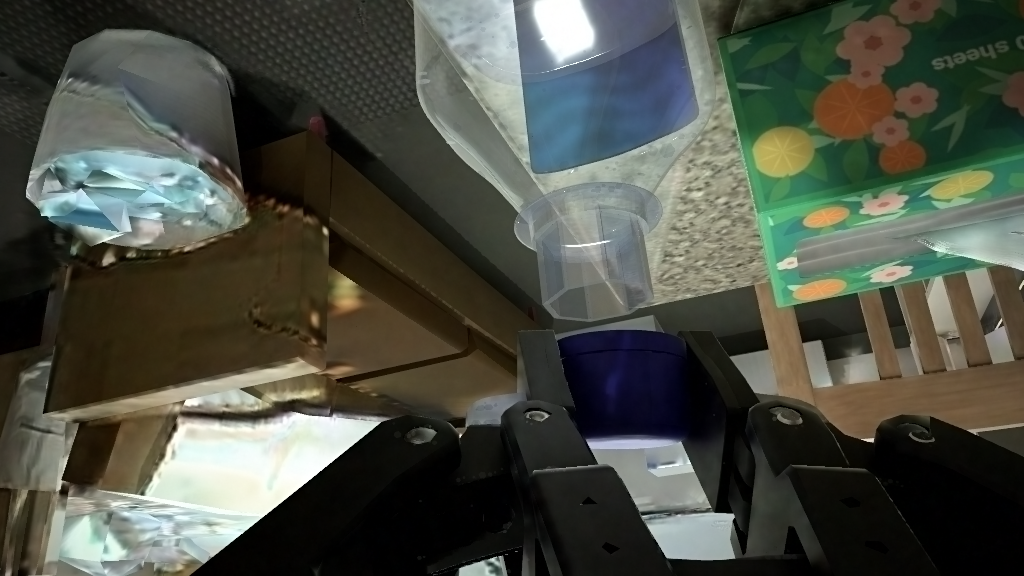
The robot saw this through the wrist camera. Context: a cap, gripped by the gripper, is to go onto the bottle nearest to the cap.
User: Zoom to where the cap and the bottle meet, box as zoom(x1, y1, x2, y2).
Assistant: zoom(470, 250, 740, 520)
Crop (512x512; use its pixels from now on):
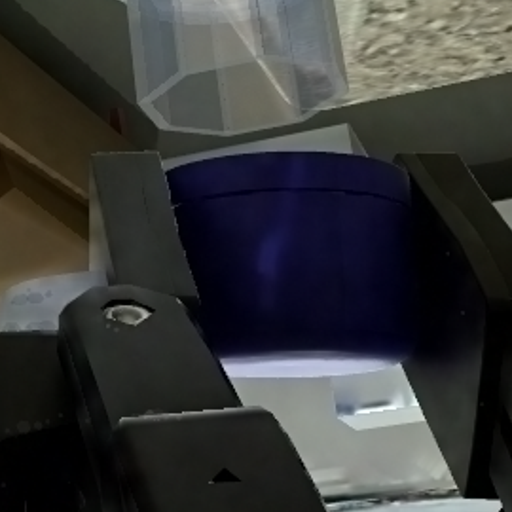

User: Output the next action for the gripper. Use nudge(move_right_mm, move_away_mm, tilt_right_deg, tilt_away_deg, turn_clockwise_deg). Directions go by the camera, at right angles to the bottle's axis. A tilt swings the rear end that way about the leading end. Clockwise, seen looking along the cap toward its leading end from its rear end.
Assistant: nudge(-2.5, -7.4, 5, -5, 0)

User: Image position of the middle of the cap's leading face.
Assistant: (278, 183)

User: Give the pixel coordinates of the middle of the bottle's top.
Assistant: (243, 98)

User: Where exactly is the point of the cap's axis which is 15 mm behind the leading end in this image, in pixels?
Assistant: (284, 315)

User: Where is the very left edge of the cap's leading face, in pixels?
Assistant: (150, 187)

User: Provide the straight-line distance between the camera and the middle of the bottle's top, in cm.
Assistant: 16.3 cm

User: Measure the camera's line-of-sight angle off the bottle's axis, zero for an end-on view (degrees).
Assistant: 69

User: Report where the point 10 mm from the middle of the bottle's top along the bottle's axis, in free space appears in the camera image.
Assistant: (255, 183)

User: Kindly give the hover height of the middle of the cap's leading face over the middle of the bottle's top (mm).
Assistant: 8

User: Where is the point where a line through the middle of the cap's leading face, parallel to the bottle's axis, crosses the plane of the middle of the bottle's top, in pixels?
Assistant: (269, 118)

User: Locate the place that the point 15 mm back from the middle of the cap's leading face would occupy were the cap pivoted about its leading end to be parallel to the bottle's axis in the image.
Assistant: (296, 312)

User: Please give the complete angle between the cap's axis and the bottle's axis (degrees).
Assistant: 7
